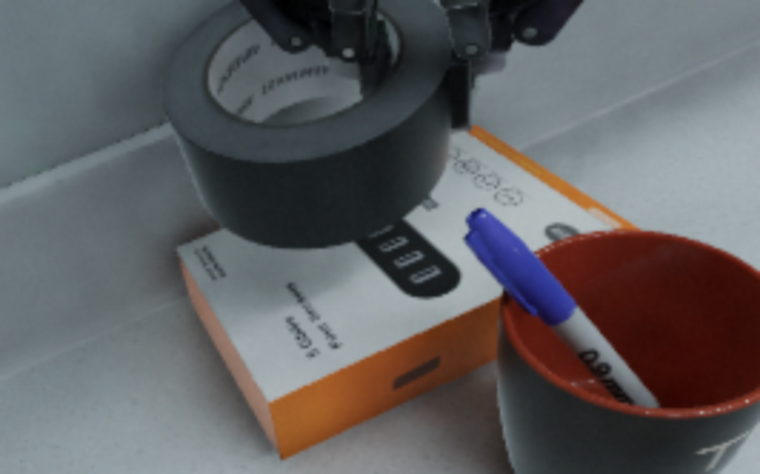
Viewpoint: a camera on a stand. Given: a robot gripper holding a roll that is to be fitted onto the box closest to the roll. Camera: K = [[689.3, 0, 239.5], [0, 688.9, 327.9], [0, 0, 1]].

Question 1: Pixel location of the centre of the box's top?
(389, 240)
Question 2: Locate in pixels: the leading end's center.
(317, 151)
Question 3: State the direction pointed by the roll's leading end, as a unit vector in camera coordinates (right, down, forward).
[0.23, 0.54, 0.81]
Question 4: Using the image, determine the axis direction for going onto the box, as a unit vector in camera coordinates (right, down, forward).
[0.19, 0.69, 0.70]
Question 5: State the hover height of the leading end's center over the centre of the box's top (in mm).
53.7 mm
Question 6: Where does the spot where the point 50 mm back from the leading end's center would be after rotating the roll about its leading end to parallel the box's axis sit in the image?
(304, 45)
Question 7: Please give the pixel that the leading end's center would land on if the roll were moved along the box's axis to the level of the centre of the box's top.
(329, 242)
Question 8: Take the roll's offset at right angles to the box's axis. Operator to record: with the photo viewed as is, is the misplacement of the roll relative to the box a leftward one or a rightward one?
Leftward
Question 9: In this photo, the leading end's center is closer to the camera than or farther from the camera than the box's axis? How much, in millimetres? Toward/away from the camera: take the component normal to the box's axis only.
Hard to tell from this view: somewhere between 5.0 mm closer and 5.0 mm farther. A closer look or another angle would help.
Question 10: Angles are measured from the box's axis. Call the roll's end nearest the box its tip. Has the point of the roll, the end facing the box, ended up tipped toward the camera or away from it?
Away from it
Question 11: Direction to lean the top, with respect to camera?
Away from the camera.
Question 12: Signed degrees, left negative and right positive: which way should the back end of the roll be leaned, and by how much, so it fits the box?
+2°
